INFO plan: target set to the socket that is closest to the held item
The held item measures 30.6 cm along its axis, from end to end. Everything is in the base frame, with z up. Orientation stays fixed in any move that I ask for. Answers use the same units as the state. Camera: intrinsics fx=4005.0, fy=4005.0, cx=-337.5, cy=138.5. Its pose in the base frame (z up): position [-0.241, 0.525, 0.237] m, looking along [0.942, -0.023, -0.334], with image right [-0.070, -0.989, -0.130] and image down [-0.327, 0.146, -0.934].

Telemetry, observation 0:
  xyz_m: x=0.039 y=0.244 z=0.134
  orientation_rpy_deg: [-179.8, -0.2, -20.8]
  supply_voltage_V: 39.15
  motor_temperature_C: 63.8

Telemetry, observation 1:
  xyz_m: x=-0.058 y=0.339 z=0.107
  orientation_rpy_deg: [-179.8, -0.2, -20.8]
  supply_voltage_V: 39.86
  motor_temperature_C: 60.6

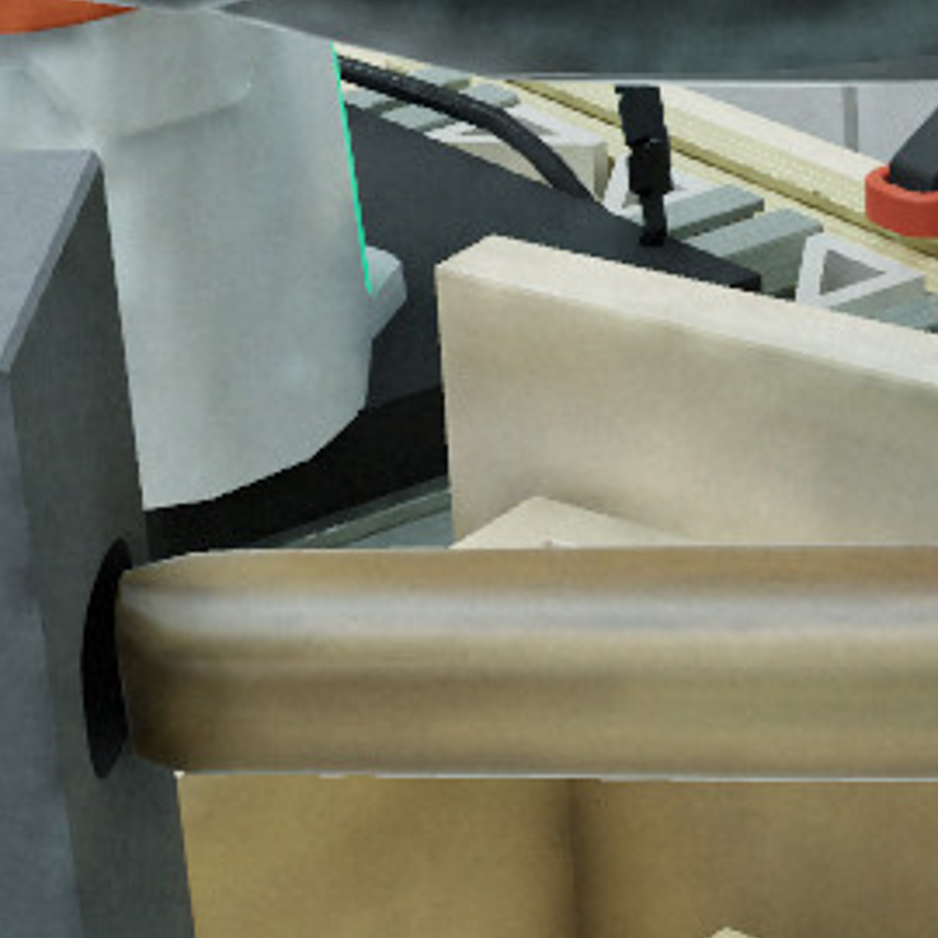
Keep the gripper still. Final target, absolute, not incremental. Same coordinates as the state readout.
x=-0.058 y=0.339 z=0.107
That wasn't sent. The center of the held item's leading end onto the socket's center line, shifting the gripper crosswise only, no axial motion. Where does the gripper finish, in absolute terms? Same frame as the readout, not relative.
x=-0.062 y=0.341 z=0.110
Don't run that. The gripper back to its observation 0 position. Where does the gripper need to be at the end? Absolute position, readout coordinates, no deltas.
x=0.039 y=0.244 z=0.134
